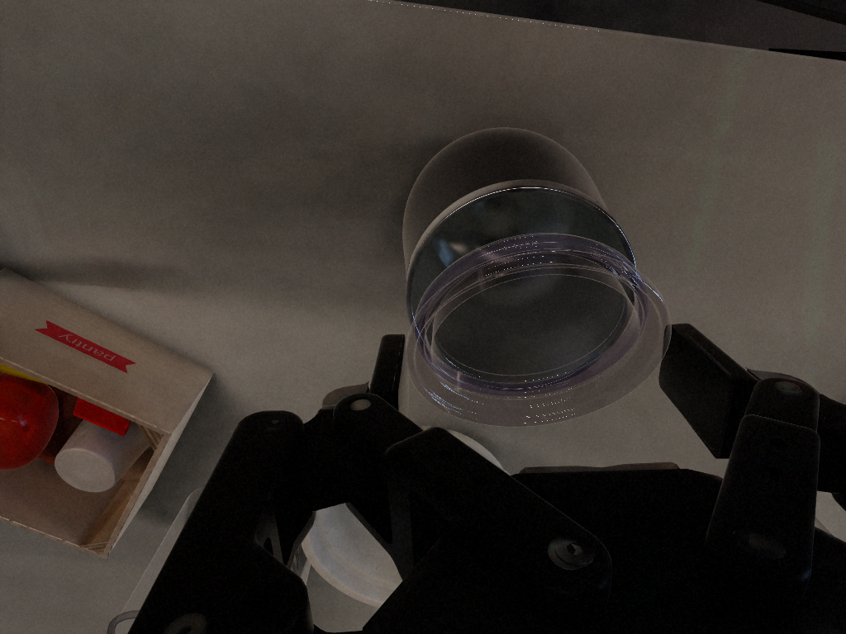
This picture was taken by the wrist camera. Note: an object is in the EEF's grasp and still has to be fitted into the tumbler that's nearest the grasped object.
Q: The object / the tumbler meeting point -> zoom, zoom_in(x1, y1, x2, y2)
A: zoom_in(310, 100, 720, 510)
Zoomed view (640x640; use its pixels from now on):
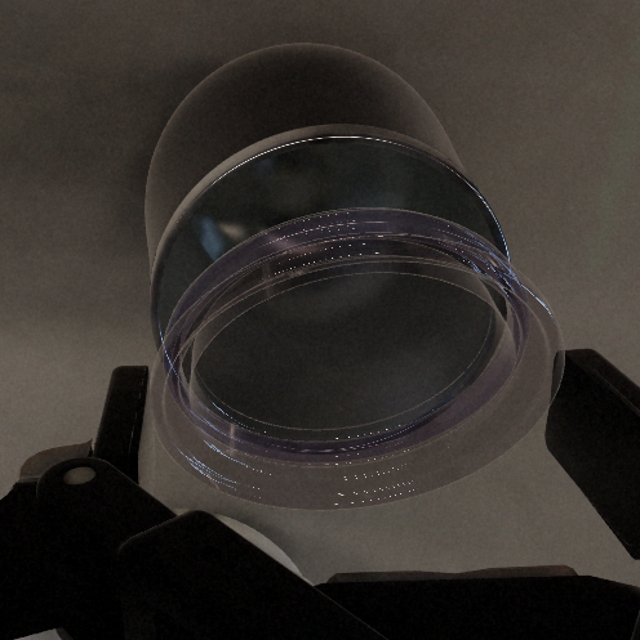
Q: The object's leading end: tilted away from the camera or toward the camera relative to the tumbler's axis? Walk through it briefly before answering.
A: Leading end at [338, 339]
10 mm back along its center line: [346, 376]
If it were straight, that would be at [345, 364]
The difference has a component of 13.5 px away from the camera
At about 4.31 px/mm, that's 13.5 / 4.31 = 3.1 mm
Its rear end leans asin(3.1 / 10) = 18° that way, so its leading end points toward the camera
Answer: Toward
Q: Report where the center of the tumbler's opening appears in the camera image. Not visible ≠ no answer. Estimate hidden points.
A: [328, 311]
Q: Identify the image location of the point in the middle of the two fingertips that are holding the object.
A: [339, 379]
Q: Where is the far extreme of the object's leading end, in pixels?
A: [369, 432]
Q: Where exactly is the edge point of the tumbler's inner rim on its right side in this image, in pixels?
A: [502, 261]
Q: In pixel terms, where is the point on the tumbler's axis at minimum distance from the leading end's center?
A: [336, 339]
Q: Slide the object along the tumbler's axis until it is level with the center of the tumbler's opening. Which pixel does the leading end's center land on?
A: [330, 312]
